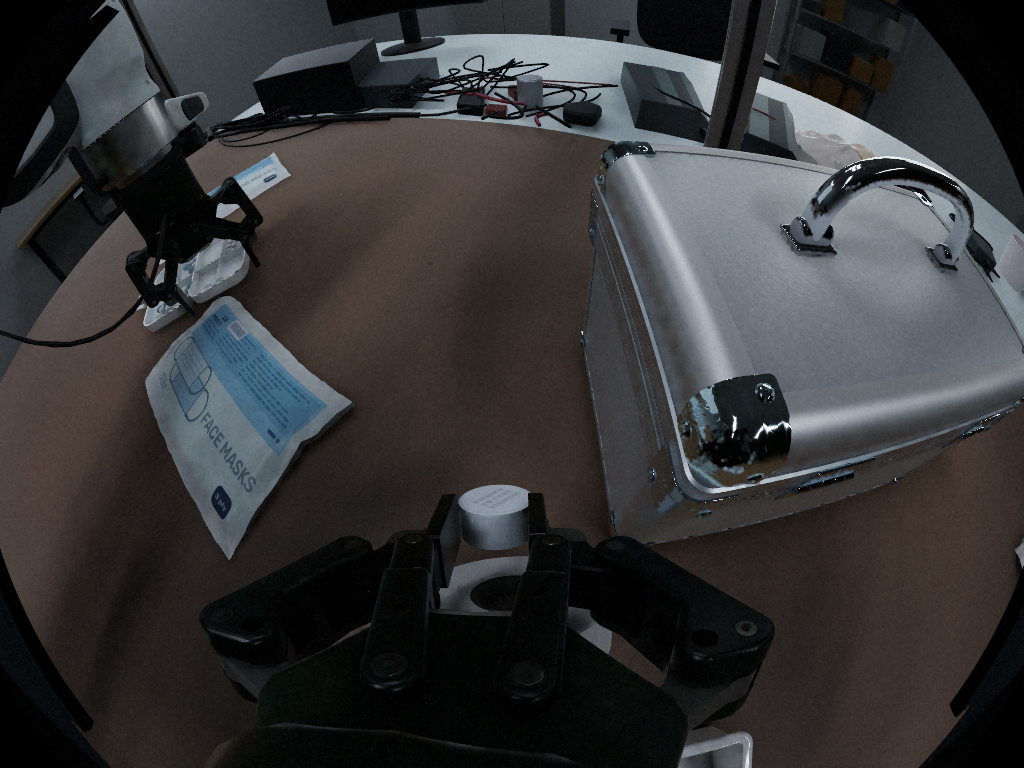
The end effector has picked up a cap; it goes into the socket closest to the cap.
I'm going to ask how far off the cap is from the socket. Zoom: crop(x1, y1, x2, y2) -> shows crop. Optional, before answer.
crop(360, 430, 570, 640)
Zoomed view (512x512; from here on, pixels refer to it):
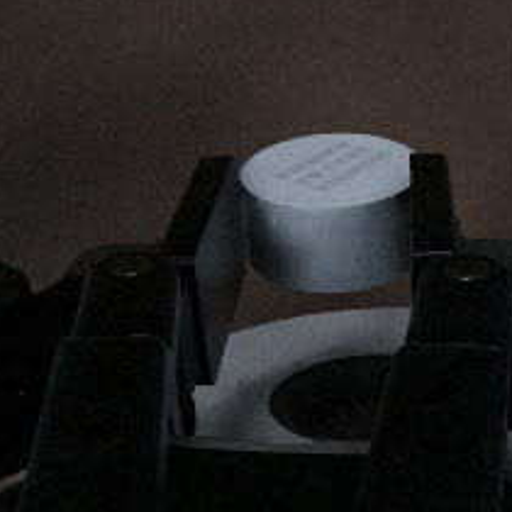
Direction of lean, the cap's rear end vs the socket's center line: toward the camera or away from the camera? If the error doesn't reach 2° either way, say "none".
Toward
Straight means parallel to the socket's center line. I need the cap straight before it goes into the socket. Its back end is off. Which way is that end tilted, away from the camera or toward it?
Toward the camera.
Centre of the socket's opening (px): (371, 396)
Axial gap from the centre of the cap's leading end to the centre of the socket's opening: 29.5 mm
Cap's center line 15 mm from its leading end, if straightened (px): (331, 164)
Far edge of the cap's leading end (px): (335, 210)
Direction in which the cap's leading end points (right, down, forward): [0.05, 0.99, 0.13]
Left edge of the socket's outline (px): (279, 401)
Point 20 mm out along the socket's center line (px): (364, 296)
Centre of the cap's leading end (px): (336, 248)
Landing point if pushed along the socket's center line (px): (347, 399)
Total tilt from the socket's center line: 9.5°
